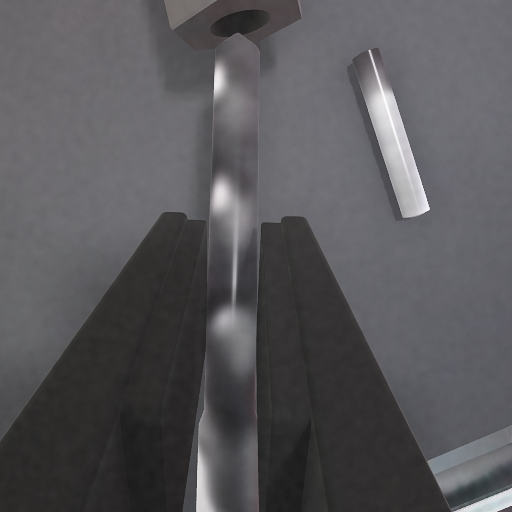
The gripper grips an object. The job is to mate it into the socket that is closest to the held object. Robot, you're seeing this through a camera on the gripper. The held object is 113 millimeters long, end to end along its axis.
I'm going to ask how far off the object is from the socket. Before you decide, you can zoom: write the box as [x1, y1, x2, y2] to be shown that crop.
[80, 0, 340, 260]
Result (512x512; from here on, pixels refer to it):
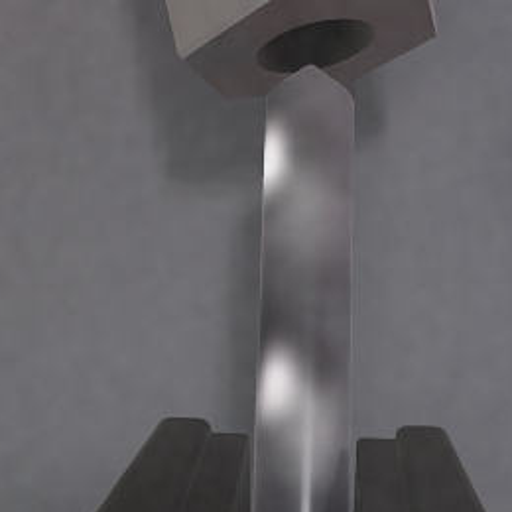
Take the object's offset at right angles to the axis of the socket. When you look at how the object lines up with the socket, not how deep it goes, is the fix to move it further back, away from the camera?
Yes
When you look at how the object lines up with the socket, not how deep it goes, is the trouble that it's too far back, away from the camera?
No
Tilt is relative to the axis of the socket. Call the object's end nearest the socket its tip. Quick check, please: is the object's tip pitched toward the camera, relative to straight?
No
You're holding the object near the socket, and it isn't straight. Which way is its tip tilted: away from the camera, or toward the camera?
away
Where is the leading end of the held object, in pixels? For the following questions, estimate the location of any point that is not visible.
[310, 67]
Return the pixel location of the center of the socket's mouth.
[315, 47]
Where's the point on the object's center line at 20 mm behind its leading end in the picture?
[306, 278]
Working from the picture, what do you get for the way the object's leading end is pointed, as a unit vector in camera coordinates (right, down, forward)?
[0.02, -0.99, 0.11]
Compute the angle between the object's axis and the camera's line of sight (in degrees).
57.4
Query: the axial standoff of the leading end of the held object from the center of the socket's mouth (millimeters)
2.8
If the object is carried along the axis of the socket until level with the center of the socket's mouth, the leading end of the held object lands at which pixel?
[304, 36]
